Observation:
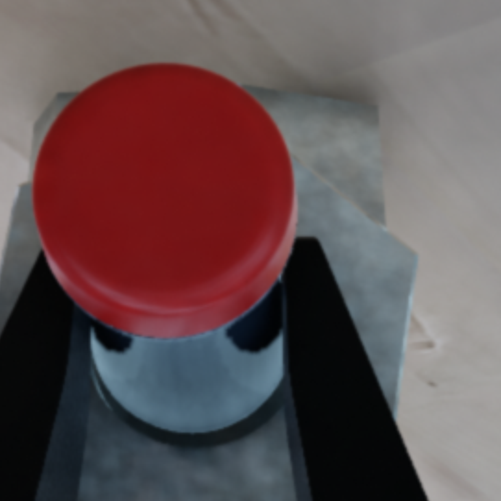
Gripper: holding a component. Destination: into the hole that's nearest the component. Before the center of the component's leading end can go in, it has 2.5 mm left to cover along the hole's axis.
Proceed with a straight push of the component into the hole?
Yes. It's lined up and straight, so guide it straight in.
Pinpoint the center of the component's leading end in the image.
[192, 332]
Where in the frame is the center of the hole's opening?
[194, 334]
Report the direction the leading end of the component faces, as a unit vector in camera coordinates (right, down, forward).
[0.05, 0.29, 0.96]
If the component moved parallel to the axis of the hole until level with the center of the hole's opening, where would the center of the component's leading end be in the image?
[192, 335]
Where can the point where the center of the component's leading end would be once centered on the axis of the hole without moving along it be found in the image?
[194, 331]
